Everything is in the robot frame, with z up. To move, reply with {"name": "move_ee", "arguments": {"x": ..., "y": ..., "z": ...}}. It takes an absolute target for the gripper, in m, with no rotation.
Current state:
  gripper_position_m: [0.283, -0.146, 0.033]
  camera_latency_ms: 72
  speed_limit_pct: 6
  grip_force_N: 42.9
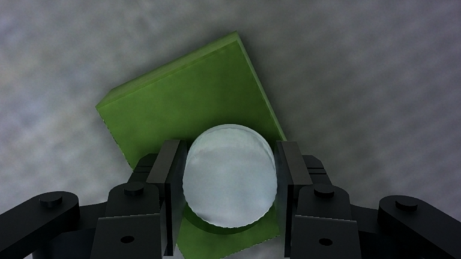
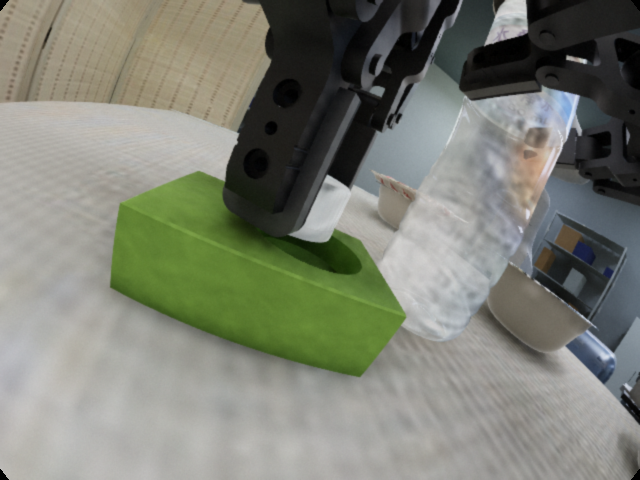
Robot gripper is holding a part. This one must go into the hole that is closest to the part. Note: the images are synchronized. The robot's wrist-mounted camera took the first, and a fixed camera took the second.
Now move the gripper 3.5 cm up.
{"name": "move_ee", "arguments": {"x": 0.283, "y": -0.146, "z": 0.068}}

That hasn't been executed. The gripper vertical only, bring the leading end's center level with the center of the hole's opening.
{"name": "move_ee", "arguments": {"x": 0.283, "y": -0.146, "z": 0.031}}

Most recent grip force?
42.9 N
